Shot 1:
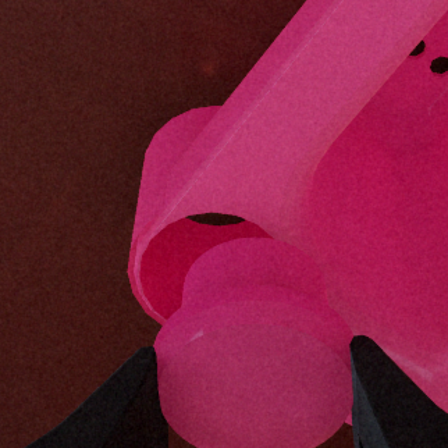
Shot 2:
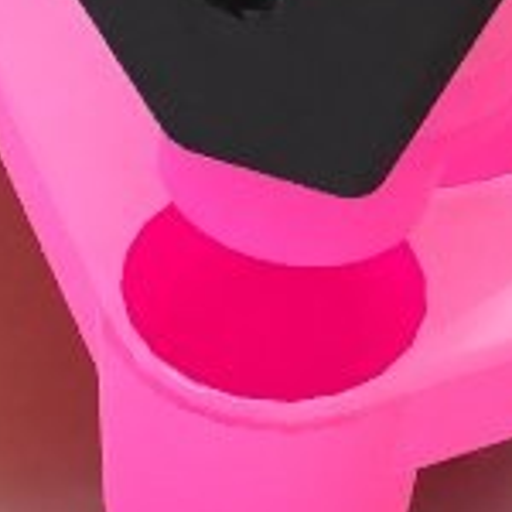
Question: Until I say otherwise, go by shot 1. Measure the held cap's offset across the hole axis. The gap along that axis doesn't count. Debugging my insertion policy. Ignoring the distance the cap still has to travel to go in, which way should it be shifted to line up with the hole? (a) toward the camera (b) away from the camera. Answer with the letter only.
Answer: b

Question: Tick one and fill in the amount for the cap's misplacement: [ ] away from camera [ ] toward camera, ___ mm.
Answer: Toward camera, 2 mm

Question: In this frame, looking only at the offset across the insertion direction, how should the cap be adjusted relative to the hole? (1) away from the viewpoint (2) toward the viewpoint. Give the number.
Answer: 1

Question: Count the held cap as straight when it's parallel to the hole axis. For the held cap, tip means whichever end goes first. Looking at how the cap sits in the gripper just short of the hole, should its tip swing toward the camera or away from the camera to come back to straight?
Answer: Its tip should swing 5.6° away from the camera.

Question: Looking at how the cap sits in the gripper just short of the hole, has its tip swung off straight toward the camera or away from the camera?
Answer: Its tip has swung 5.6° toward the camera.

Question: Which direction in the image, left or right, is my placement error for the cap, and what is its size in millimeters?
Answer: Right, 6 mm
